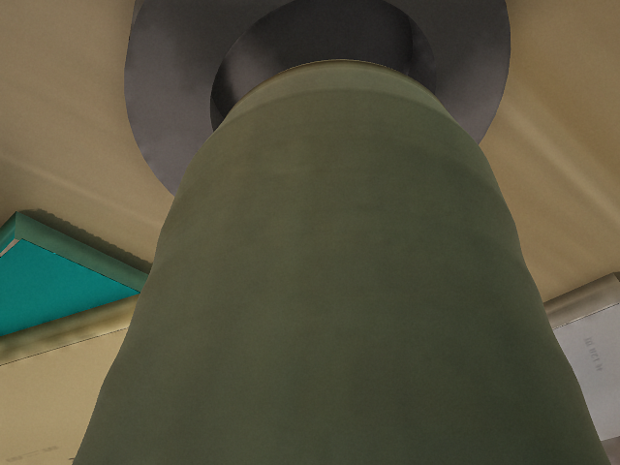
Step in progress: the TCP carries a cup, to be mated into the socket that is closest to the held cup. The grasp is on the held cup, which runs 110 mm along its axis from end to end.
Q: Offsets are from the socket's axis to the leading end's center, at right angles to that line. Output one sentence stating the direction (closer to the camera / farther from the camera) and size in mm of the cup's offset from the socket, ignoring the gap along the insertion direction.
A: The cup is 8.4 mm closer to the camera.
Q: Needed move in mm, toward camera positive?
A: -8.4 mm
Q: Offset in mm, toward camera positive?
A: 8.4 mm
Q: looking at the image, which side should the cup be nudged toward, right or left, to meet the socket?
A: right
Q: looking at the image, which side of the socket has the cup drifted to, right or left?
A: left
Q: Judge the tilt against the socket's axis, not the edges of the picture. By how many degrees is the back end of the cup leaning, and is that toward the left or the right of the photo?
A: 11°, toward the left.
